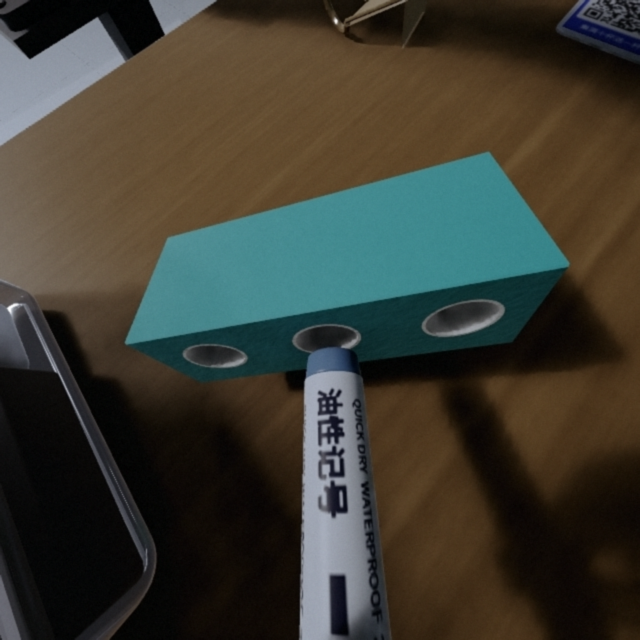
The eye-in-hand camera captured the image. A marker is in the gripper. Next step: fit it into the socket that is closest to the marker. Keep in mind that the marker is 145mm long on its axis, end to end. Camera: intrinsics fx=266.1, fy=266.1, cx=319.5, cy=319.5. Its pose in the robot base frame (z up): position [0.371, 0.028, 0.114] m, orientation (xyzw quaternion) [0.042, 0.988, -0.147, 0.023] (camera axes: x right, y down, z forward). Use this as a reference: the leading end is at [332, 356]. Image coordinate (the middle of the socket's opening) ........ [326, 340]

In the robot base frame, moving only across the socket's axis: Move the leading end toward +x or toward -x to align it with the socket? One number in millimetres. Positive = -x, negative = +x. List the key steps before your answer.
Move to the right ≈ -1.6 mm, along [-1.00, 0.04, -0.01]
Move further from the camera ≈ -3.7 mm, along [0.02, 0.27, -0.96]
x: -1.6 × -1.0 + -3.7 × 0.02 = 1.5 mm
=> -1.5

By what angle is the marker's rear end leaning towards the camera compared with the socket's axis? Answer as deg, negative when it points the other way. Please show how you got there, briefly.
If it were straight, the marker would be seen about 66° from end-on
It's seen about 65° from end-on
Its rear end leans 66 - 65 = 1° nearer to the camera, so its leading end points further from the camera
=> 1

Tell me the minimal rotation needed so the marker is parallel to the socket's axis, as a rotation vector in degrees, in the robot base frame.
[-1, 0, 0]

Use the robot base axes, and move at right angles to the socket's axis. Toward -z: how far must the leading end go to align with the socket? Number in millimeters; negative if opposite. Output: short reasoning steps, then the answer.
Move to the right ≈ -1.6 mm, along [-1.00, 0.04, -0.01]
Move further from the camera ≈ -3.7 mm, along [0.02, 0.27, -0.96]
z: -1.6 × -0.01 + -3.7 × -0.96 = 3.6 mm
=> -3.6

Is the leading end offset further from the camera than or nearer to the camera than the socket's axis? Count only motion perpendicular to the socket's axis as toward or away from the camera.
Further

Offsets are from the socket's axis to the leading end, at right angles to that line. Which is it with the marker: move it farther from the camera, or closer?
Move it closer to the camera, 3.7 mm.

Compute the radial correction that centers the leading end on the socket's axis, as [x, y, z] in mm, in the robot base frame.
[1.5, -1.0, 3.5]

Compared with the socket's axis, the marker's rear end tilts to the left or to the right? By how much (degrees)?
0 degrees
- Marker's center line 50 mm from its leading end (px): [343, 572]
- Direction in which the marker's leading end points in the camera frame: [-0.02, -0.84, 0.54]
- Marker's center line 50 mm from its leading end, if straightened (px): [344, 571]
